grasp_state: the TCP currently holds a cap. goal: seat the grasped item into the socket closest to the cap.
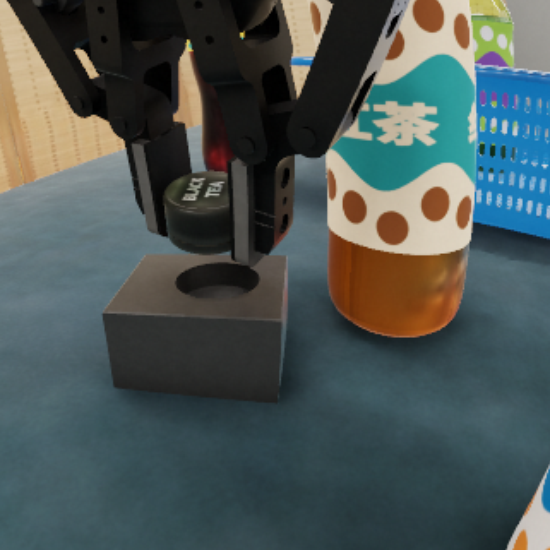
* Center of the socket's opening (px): x=217, y=279
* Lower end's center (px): x=210, y=230
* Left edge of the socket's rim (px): x=175, y=281
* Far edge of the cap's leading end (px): x=208, y=208
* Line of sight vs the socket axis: 65.5°
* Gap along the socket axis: 19.5 mm
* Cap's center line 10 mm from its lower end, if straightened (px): x=207, y=202
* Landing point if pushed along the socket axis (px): x=213, y=281
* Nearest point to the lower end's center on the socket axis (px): x=213, y=228

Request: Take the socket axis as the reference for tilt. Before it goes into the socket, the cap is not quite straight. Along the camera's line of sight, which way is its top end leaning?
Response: Toward the camera

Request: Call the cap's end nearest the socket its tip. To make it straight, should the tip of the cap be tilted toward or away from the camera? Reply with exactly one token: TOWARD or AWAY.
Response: TOWARD
